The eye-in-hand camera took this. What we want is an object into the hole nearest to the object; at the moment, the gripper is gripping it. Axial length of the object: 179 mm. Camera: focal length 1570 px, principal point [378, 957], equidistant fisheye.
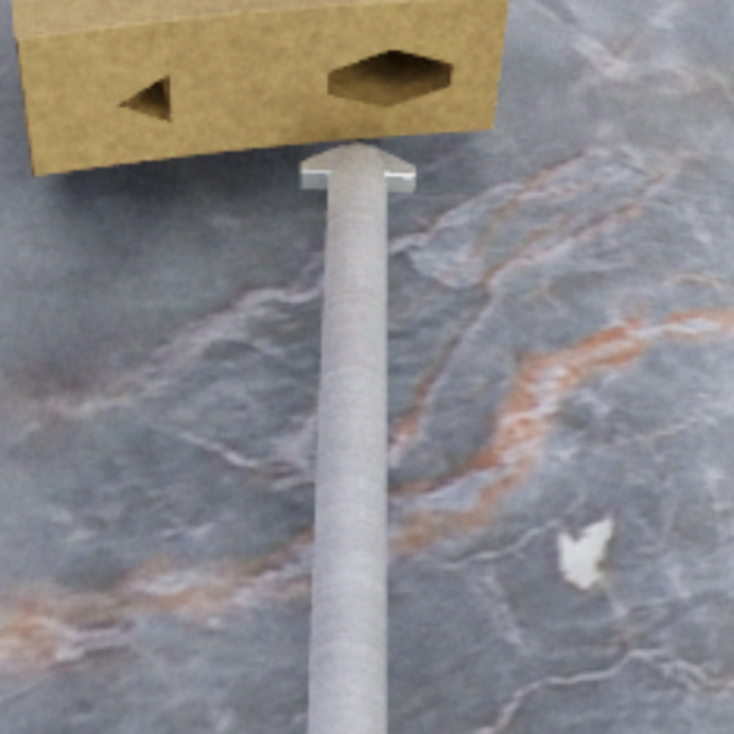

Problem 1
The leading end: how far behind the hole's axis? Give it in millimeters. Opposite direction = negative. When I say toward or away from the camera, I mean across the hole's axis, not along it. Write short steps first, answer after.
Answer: Leading end at [357, 153], hole at [390, 78]
Gap along the axis ≈ 3.0 mm
Pushed straight in, it lands at [352, 140]
Its miss has a component of 45.0 px away from the viewer
Scale that way ≈ 6.27 px/mm
Offset = 45.0 / 6.27 = 7.2 mm
Final answer: 7.2
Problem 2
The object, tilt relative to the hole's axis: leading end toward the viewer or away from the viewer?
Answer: away
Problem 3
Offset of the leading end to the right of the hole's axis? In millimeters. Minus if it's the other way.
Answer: -7.2
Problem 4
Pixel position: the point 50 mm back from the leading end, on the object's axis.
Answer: [352, 423]
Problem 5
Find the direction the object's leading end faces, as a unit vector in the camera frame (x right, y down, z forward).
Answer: [0.00, -0.90, 0.44]
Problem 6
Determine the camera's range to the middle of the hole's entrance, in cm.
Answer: 20.2 cm
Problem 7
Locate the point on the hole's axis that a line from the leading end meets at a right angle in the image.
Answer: [395, 91]
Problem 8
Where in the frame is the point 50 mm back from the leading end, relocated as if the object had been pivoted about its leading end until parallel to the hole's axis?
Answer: [455, 422]
